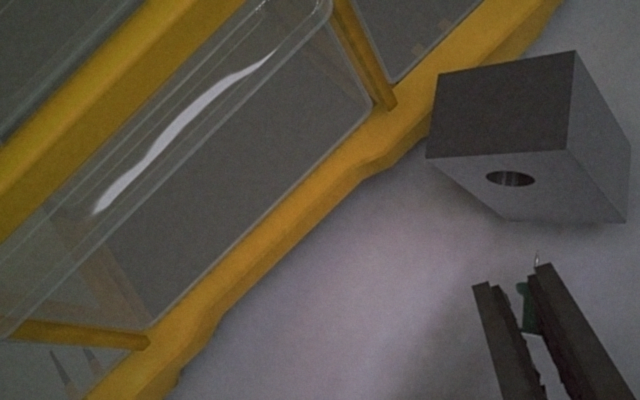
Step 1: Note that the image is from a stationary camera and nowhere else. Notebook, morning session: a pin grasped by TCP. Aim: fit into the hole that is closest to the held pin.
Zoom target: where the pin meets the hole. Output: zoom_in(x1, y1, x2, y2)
zoom_in(360, 100, 640, 380)
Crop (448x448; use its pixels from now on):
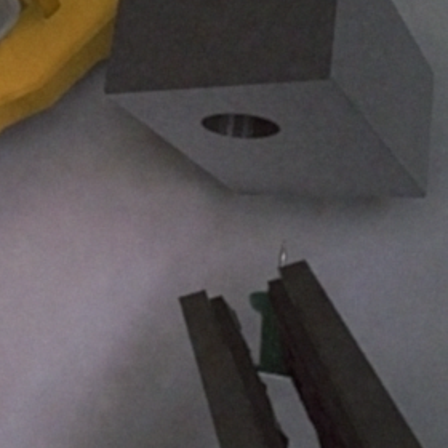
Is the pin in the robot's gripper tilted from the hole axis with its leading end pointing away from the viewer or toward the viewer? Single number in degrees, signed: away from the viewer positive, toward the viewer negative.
-0.8
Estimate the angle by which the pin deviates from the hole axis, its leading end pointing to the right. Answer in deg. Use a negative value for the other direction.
0.3
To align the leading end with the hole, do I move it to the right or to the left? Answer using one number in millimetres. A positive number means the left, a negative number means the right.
9
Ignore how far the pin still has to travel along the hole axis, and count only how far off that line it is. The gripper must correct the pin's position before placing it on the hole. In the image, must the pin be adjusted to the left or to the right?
To the left
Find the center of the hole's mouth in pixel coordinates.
(240, 126)
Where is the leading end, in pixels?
(284, 239)
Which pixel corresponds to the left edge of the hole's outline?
(200, 122)
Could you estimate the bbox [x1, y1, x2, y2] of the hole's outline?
[200, 112, 280, 138]
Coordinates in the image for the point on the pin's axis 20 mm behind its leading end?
(271, 363)
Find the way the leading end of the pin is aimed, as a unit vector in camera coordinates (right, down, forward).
[0.20, -0.95, 0.23]
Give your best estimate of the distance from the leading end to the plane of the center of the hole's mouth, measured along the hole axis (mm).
18 mm
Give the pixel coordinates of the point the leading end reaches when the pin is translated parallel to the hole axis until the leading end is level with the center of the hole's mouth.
(295, 135)
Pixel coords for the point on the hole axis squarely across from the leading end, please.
(227, 229)
